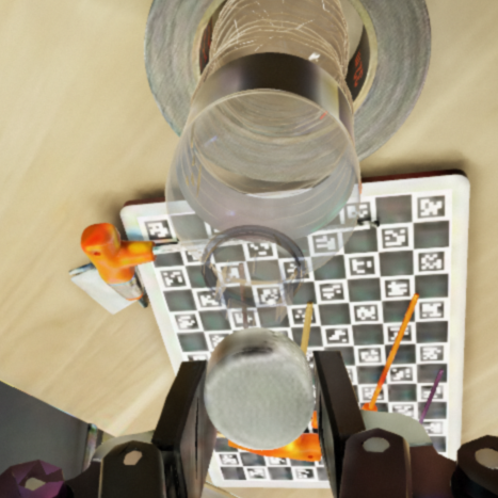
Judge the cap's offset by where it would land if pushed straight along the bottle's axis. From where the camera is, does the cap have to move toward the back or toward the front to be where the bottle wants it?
front
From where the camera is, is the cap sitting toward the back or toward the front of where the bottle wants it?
back
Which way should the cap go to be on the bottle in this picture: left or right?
left
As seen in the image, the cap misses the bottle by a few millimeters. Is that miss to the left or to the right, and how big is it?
To the right, 3 mm
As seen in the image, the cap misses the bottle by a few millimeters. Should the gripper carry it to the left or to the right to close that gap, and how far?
To the left, 3 mm
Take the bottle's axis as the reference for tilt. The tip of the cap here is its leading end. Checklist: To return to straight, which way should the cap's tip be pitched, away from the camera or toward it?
The tip should be pitched 21° toward the camera.
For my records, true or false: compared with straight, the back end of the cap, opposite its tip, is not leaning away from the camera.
True
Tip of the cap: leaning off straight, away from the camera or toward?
Away
